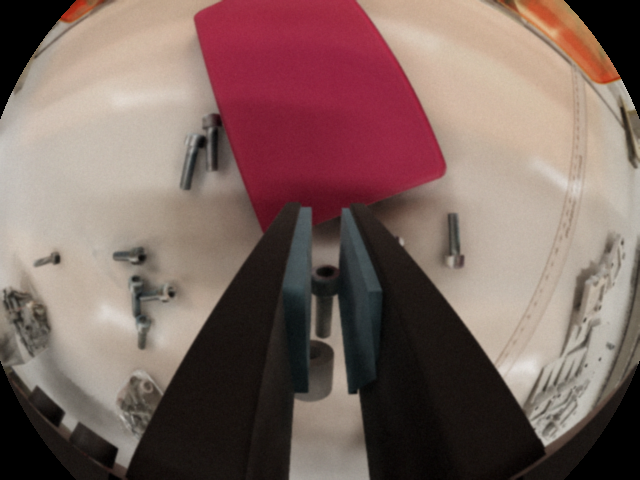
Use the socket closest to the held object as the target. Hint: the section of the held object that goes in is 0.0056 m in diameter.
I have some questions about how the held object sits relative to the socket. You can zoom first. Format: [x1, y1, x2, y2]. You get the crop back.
[250, 230, 400, 380]
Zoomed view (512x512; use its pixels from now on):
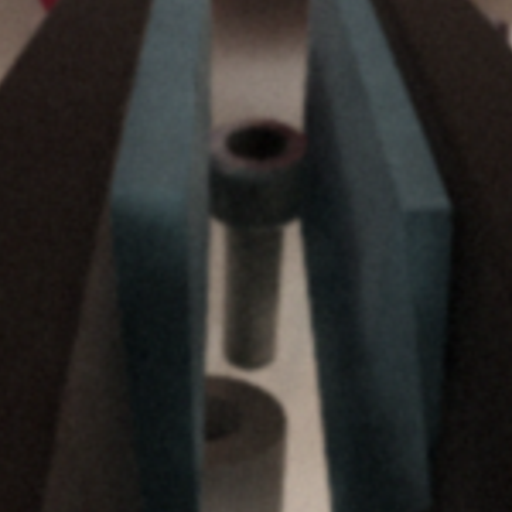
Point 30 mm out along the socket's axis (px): [202, 117]
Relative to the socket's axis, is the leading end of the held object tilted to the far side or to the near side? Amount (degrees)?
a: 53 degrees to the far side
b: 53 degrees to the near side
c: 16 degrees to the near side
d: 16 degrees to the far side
d
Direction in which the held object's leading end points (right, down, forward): [-0.02, 0.92, 0.40]
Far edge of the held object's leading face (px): [249, 335]
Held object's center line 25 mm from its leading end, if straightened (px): [254, 122]
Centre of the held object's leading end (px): [249, 354]
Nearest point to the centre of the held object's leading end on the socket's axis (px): [202, 395]
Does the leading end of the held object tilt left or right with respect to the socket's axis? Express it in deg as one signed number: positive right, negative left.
0
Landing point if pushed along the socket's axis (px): [248, 375]
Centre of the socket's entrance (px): [202, 417]
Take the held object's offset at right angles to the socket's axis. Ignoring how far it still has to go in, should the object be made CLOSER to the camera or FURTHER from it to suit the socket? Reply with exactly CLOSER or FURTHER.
CLOSER
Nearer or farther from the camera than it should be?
farther
